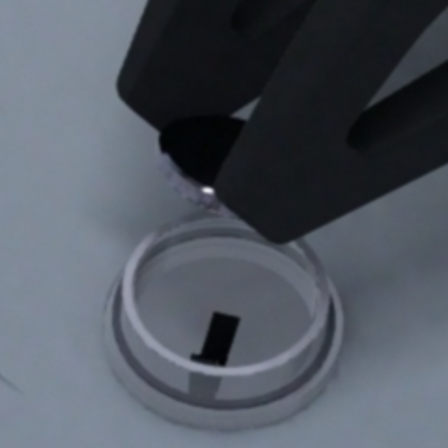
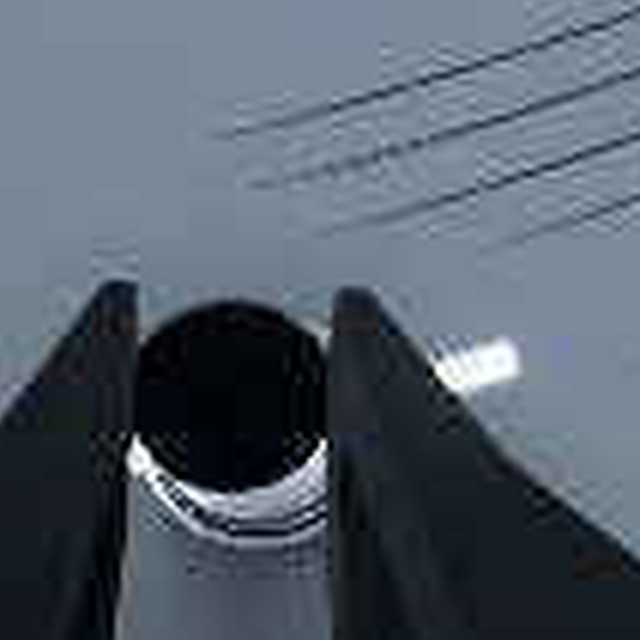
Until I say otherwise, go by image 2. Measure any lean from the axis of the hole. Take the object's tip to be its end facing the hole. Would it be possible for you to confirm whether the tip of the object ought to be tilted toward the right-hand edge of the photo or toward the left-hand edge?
It ought to be tilted toward the right-hand edge.
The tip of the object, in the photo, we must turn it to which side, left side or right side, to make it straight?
right
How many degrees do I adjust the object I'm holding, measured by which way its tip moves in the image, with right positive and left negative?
8°
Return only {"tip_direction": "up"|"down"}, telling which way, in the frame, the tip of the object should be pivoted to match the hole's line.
{"tip_direction": "down"}
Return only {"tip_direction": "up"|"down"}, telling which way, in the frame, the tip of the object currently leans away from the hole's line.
{"tip_direction": "up"}
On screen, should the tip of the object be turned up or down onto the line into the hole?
down
